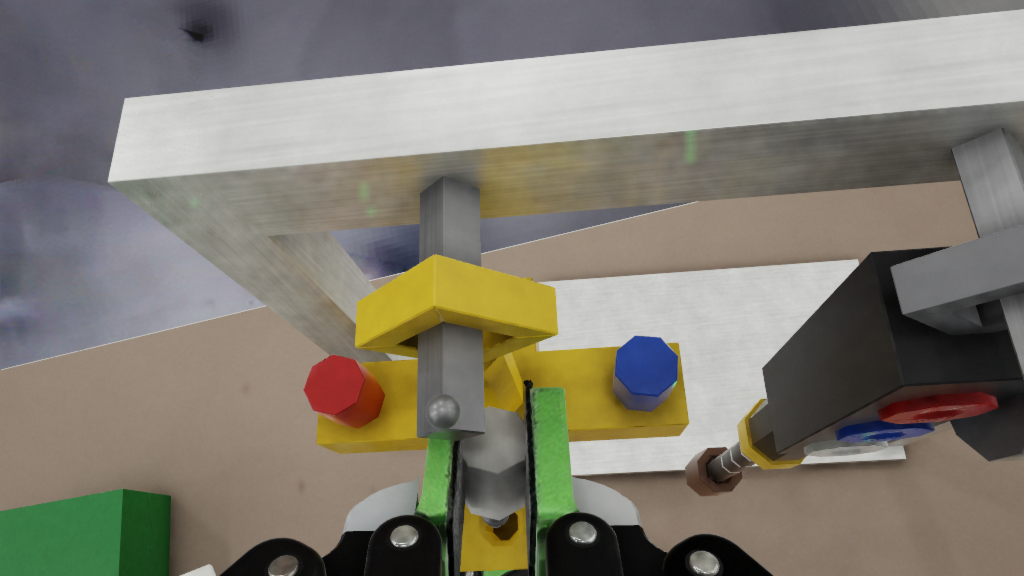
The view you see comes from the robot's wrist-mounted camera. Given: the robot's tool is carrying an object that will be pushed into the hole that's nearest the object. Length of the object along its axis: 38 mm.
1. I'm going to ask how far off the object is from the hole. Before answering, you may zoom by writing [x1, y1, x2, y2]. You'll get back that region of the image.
[440, 426, 590, 576]
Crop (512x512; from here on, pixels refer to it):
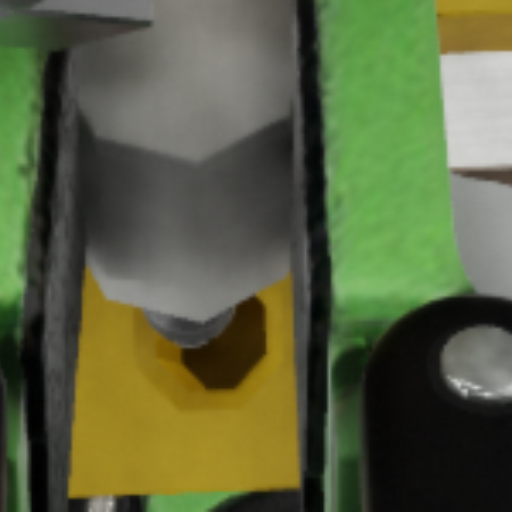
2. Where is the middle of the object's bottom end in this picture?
(189, 325)
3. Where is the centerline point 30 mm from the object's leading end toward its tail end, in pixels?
(184, 108)
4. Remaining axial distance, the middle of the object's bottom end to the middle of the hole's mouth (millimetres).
Can't tell exactly when looking along the axis: roughly 11 to 32 mm. A side view would help.
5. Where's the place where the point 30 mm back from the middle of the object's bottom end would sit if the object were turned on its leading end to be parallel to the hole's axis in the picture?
(130, 302)
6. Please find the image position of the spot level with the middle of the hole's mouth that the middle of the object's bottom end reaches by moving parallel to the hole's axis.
(213, 334)
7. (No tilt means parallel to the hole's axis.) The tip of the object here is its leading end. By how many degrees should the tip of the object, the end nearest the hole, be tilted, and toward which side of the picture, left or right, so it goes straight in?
6° to the right
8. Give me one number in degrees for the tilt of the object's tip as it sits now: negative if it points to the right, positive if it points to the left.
+6°
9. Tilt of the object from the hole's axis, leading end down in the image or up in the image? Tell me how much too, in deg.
Down, 24 degrees
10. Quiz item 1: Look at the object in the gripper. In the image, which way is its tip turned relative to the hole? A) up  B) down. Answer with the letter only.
B
